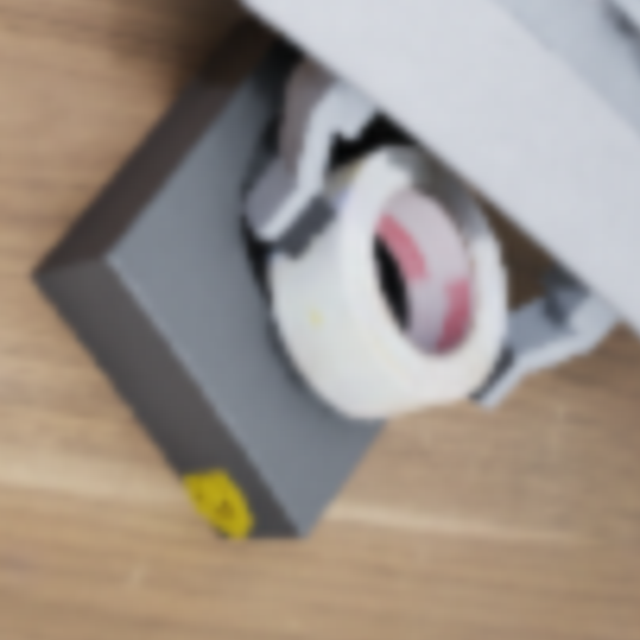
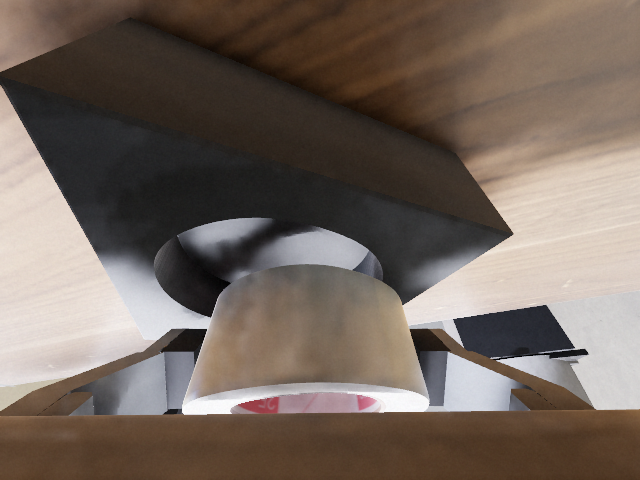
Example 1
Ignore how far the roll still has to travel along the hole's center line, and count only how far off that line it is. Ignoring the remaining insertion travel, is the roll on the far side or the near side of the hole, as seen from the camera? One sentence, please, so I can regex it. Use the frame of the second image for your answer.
It is on the far side.
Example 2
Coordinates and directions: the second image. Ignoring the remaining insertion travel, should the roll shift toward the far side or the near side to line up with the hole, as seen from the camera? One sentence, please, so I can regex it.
It should shift toward the near side.
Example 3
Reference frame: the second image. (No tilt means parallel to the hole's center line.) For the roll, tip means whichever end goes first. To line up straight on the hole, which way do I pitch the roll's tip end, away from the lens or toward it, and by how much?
Toward the lens, 7°
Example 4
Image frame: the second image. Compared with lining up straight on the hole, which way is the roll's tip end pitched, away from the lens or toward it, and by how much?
Away from the lens, 7°
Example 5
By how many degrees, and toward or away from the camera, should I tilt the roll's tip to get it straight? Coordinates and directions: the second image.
7 degrees, toward the camera.
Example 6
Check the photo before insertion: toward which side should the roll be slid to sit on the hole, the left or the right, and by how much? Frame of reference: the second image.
The left, 12.1 mm
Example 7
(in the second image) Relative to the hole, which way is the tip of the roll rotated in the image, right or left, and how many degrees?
Right, 2 degrees
